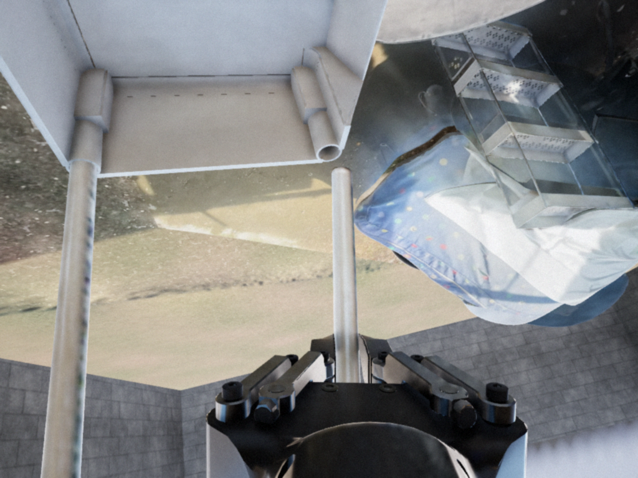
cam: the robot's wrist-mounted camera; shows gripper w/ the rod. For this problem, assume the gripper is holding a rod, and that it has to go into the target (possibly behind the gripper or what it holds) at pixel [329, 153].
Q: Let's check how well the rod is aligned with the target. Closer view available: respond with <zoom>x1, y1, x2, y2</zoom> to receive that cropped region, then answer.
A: <zoom>290, 110, 420, 240</zoom>
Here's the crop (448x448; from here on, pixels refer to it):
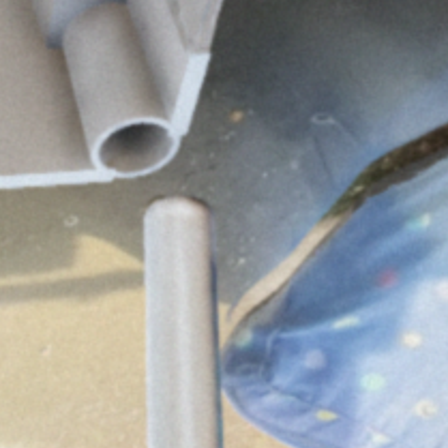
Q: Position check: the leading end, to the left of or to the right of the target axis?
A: right
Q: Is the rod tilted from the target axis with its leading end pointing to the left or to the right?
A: right
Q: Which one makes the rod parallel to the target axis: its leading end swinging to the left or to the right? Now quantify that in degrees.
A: left, 12 degrees
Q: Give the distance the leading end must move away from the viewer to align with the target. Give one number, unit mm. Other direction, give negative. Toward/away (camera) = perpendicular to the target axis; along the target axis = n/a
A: -13
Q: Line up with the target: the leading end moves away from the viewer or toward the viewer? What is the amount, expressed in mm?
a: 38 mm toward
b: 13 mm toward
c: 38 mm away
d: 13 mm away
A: b
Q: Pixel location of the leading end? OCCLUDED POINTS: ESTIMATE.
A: [179, 215]
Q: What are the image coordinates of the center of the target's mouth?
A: [136, 148]
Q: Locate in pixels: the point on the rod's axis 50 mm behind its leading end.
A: [185, 435]
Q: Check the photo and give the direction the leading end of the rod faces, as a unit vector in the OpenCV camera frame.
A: [0.00, -0.90, 0.43]
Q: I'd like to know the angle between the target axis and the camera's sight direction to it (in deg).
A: 53 degrees
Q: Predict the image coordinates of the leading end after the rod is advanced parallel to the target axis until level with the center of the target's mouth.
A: [169, 179]
